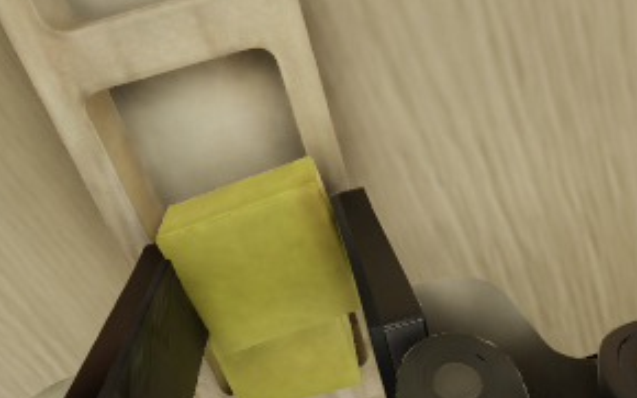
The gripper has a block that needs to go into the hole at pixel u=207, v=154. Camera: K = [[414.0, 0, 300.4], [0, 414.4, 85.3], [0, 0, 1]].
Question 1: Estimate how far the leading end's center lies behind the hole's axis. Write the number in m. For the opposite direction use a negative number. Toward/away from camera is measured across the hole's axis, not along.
0.0155
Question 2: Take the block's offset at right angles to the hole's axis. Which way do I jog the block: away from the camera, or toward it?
toward
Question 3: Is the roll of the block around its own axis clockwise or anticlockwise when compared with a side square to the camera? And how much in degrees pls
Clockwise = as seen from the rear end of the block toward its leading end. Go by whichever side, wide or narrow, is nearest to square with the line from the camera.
22° anticlockwise
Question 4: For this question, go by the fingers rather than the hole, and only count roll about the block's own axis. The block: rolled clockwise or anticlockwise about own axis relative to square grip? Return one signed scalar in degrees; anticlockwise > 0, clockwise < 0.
5
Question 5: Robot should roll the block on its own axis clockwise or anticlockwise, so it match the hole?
clockwise
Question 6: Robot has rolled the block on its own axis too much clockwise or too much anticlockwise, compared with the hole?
anticlockwise
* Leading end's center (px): [266, 238]
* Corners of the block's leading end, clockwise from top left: [166, 205], [310, 153], [357, 269], [227, 314]
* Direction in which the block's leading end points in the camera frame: [-0.07, -0.32, 0.94]
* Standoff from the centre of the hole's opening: 0.0042 m
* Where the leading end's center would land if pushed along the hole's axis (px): [267, 226]
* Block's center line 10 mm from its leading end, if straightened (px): [264, 274]
